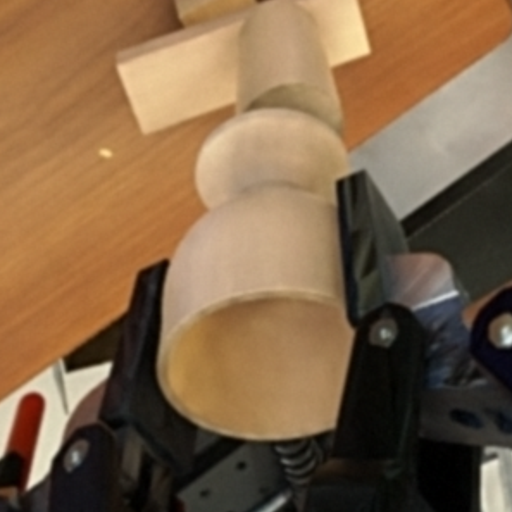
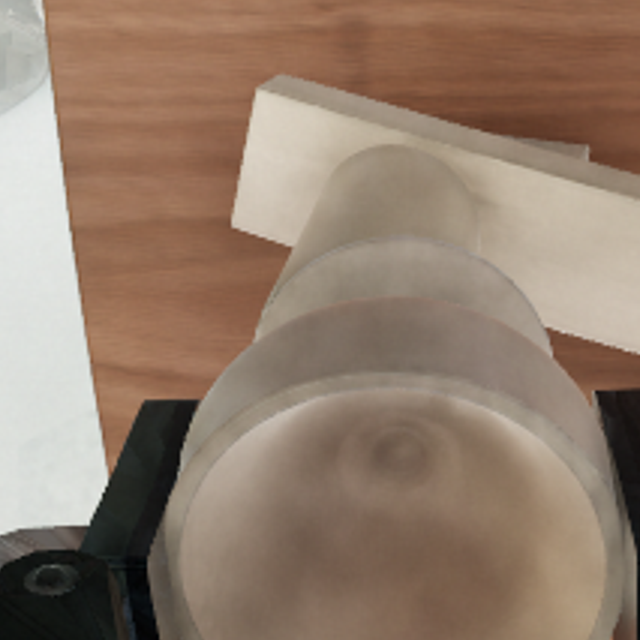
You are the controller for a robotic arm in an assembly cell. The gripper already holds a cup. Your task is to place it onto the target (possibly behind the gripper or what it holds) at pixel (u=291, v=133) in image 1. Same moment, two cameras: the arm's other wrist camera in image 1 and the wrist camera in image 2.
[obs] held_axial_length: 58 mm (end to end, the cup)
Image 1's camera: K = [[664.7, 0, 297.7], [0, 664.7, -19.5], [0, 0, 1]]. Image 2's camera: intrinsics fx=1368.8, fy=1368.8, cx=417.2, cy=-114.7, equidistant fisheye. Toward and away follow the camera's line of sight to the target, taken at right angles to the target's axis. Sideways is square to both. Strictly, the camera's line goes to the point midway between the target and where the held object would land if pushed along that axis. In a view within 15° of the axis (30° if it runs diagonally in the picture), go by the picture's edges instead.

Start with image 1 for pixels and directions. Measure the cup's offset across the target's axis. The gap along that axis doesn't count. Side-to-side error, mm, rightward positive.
-8 mm
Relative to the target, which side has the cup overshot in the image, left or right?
Left
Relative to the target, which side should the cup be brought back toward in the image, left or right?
Right
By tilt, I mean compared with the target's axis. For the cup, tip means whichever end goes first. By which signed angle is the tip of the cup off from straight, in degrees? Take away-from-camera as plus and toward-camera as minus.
-6°
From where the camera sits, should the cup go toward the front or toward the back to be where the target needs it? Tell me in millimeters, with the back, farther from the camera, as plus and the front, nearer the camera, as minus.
-4 mm
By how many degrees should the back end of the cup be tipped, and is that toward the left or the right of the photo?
14°, toward the right.
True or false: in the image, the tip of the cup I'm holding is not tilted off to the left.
True
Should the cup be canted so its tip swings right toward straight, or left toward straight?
Left
